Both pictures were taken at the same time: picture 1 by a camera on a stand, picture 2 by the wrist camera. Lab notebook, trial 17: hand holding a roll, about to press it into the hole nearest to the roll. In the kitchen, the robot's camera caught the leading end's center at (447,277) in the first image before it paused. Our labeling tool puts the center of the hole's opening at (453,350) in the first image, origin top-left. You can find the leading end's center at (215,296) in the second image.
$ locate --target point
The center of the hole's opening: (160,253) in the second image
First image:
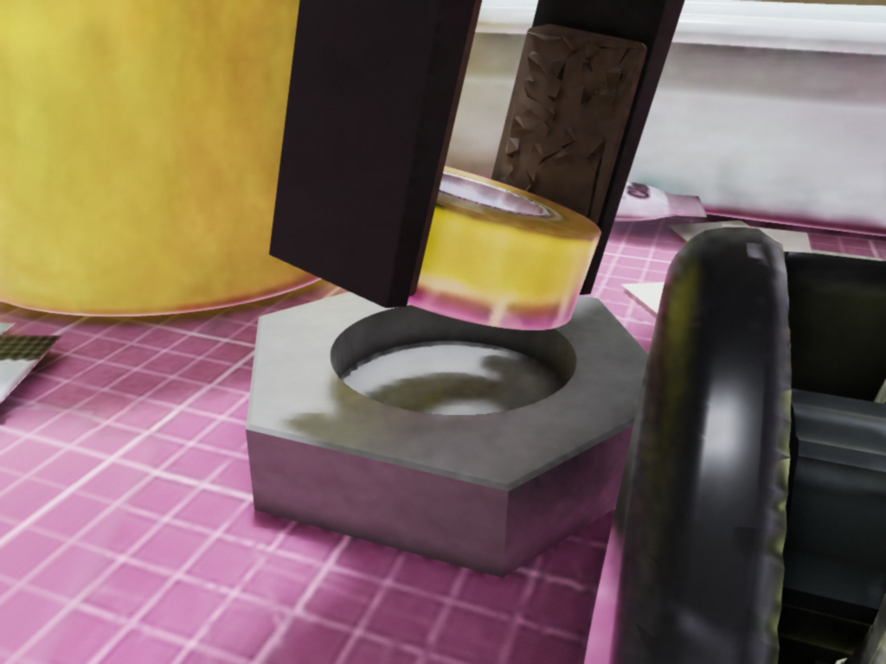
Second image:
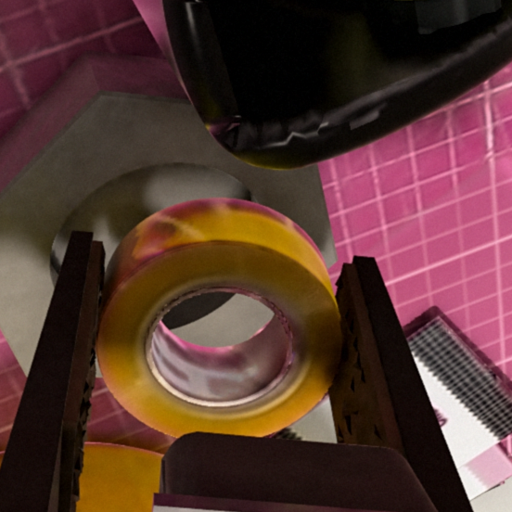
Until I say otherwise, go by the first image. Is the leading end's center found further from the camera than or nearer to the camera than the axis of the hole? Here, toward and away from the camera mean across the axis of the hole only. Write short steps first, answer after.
The first image: leading end at (447,277), hole at (453,350)
The second image: leading end at (215,296), hole at (160,253)
Let g be the gap along the axis, d the offset away from the first image's camera, and s the offset to the right in the first image
s ≈ -1.5 mm
In the first image it looks 12.7 mm out along the axis: 0.89 g + 0.45 d = 12.7
In the second image it looks 7.7 mm across the axis (right is positive): -0.94 d - 0.35 s = 7.7
Solving: g = 18.1 mm, d = -7.6 mm
=> Nearer
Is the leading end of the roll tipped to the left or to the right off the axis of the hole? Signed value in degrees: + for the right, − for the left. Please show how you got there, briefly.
Leading end at (447,277)
10 mm back along its center line: (463,223)
If it were straight, that would be at (448,222)
The difference has a component of 15.1 px to the right
At about 5.89 px/mm, that's 15.1 / 5.89 = 2.6 mm
Its back end leans asin(2.6 / 10) = 15° that way, so its leading end points to the left
=> -15
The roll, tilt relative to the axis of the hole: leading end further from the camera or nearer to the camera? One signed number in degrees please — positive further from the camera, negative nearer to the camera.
-7
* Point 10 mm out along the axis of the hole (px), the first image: (454,303)
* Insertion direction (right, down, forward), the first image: [-0.02, 0.90, 0.43]
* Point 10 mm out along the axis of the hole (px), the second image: (171,285)
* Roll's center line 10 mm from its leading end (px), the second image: (218,328)
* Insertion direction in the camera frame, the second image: [-0.23, -0.50, 0.83]
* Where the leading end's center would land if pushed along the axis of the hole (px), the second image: (192,237)
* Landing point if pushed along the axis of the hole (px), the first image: (445,369)
